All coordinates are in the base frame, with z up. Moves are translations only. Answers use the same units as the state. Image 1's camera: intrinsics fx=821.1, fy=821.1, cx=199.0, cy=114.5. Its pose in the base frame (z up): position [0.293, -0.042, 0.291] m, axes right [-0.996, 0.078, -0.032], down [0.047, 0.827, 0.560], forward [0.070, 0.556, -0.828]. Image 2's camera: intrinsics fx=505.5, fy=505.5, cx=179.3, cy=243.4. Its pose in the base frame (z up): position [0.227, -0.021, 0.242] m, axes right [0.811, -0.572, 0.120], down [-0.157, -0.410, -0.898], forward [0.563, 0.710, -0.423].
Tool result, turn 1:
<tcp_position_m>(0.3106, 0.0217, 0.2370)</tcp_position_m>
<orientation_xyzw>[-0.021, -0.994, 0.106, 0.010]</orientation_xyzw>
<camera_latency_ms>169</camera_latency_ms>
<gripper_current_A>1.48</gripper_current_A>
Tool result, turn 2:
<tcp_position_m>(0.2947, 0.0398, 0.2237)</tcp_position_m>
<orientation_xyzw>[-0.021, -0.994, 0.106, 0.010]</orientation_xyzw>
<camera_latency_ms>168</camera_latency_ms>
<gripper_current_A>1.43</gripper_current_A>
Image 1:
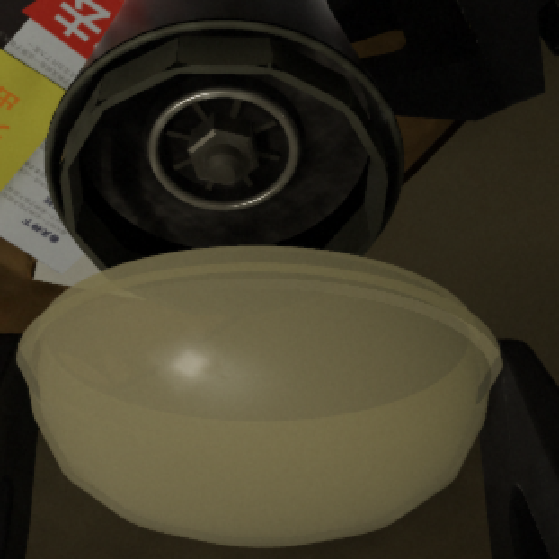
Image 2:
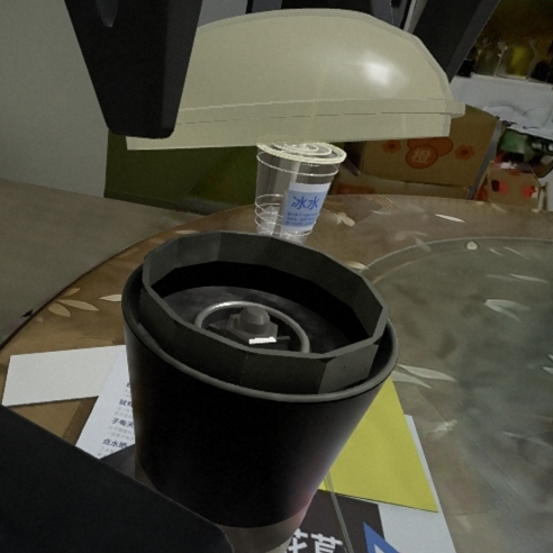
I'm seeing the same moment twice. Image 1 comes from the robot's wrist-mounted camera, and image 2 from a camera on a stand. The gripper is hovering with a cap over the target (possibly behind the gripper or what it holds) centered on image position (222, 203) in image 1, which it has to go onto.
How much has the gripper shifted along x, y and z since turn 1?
(-0.0159, 0.0181, -0.0133)
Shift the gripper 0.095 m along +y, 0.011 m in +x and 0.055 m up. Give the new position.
(0.3057, 0.1348, 0.2787)
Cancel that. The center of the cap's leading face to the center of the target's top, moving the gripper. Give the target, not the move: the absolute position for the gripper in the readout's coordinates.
(0.2990, 0.0402, 0.1941)
